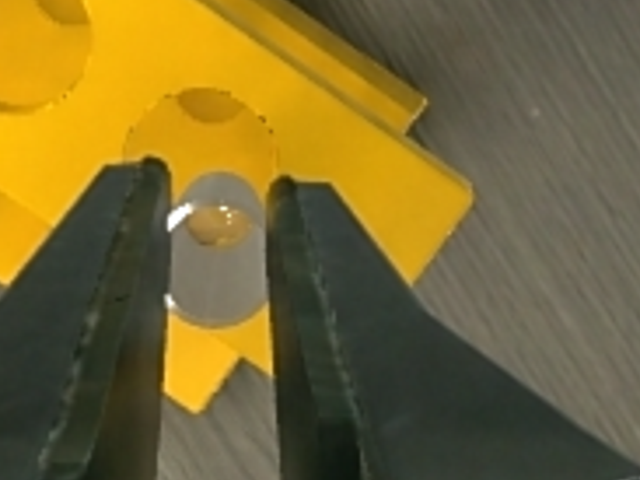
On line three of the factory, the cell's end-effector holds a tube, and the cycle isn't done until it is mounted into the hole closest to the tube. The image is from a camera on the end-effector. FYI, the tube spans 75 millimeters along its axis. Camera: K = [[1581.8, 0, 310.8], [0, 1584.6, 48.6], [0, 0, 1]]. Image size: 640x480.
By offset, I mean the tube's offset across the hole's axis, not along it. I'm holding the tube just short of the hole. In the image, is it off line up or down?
down
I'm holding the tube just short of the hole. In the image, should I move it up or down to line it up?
up
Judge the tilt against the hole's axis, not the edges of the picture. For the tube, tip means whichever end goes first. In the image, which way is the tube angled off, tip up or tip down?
Tip down
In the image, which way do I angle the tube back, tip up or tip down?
Tip up
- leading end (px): (220,210)
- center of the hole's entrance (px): (200,166)
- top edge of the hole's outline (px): (200,90)
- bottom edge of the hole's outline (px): (201,242)
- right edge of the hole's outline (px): (278,166)
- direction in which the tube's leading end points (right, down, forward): [-0.05, 0.04, 1.00]
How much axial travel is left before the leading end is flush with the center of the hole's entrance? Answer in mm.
Can't tell exactly when looking along the axis: roughly 0 to 14 mm. A look from the side would help.
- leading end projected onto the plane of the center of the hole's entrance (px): (220,205)
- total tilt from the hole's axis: 10°
